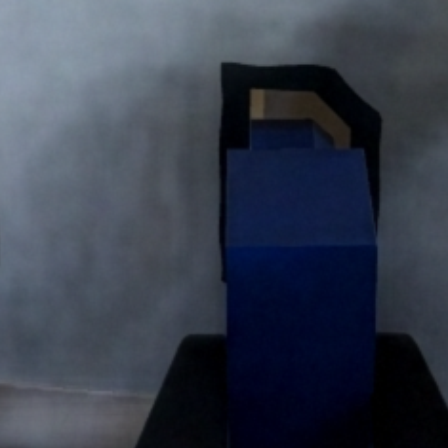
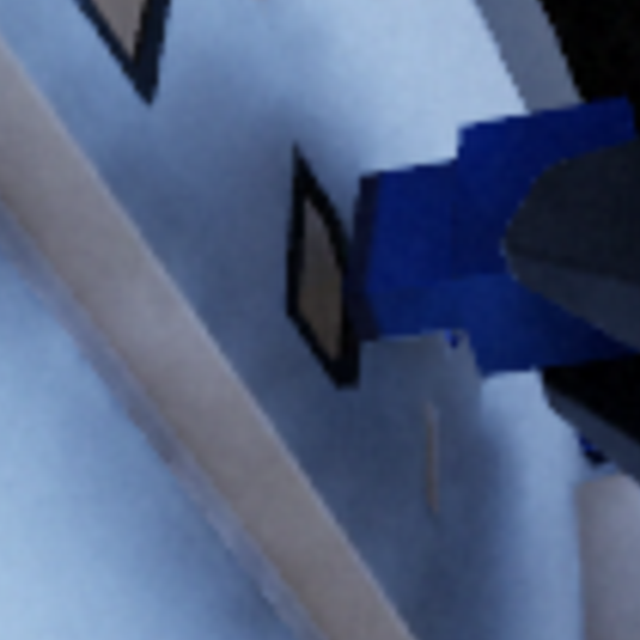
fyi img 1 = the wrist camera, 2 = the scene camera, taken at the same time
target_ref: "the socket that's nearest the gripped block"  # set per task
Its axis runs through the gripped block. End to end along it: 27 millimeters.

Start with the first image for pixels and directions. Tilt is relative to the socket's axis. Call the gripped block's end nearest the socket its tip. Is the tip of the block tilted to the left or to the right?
The tip is tilted to the left.

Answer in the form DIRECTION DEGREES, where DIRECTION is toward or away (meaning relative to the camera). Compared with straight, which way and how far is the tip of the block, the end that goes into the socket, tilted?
toward 4

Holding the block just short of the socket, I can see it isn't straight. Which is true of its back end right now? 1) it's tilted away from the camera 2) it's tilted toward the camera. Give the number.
1
